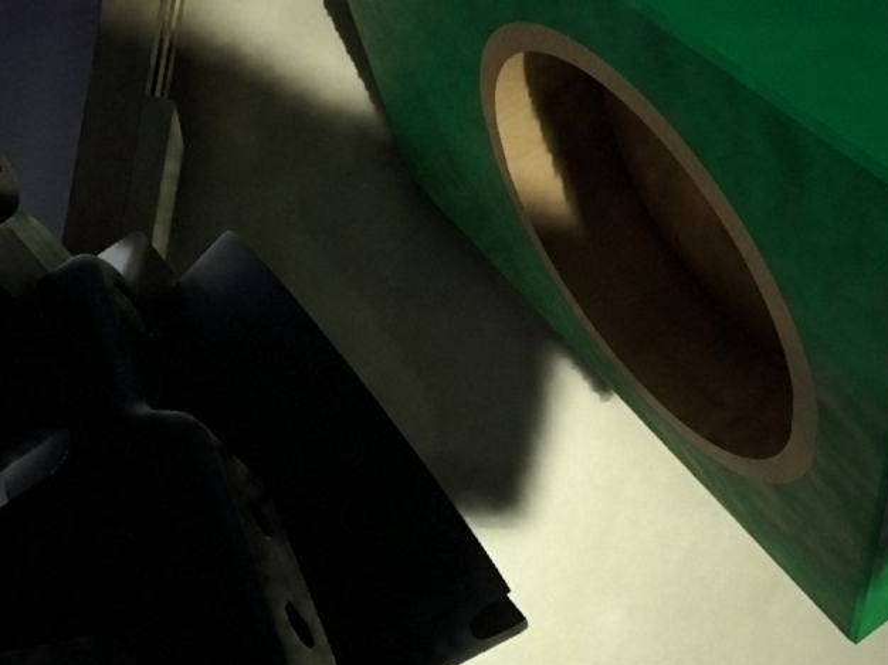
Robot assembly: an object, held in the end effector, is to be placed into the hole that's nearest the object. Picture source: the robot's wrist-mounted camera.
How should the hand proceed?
Tilt the object's rear end 4° toward the top of the picture, pivoting on its leading end. Move the object 0.8 mm to the far side. Then guide it straight in.
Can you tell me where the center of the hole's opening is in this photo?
(629, 263)
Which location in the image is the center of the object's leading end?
(374, 430)
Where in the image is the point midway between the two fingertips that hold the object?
(232, 472)
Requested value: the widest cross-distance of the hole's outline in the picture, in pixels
476 px
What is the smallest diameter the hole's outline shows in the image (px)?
165 px
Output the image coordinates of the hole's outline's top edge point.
(500, 70)
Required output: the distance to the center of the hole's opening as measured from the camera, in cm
14.7 cm
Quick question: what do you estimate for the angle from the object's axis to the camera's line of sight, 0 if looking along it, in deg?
86°
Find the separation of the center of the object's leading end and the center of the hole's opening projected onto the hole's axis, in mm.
41.1 mm
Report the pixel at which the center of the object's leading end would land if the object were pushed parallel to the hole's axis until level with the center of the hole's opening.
(630, 262)
